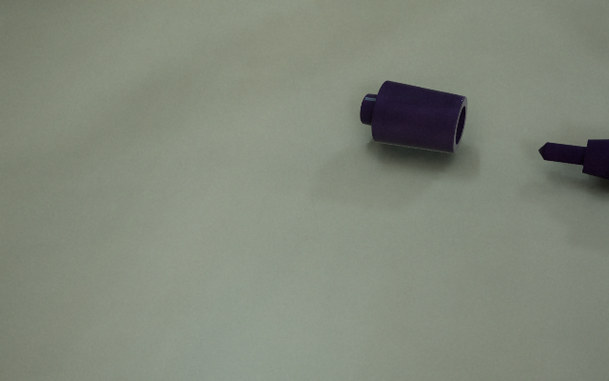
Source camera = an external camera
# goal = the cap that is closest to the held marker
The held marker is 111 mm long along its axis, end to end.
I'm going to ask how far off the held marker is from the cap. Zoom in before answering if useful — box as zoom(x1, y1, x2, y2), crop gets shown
zoom(379, 40, 609, 270)
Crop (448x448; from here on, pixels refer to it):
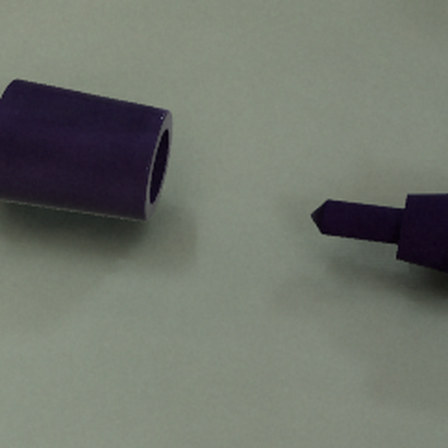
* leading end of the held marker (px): (309, 214)
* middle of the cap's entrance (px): (159, 166)
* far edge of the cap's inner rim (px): (165, 168)
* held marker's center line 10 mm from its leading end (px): (385, 224)
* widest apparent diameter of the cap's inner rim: 77 px
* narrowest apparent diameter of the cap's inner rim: 12 px
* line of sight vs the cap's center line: 81.3°
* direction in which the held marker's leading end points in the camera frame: [-0.90, -0.16, 0.40]
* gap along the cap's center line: 21.9 mm
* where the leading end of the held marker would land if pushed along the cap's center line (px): (155, 186)
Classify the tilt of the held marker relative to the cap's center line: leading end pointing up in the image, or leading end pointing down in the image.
down
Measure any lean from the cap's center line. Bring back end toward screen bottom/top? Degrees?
Toward screen bottom, 3.2°
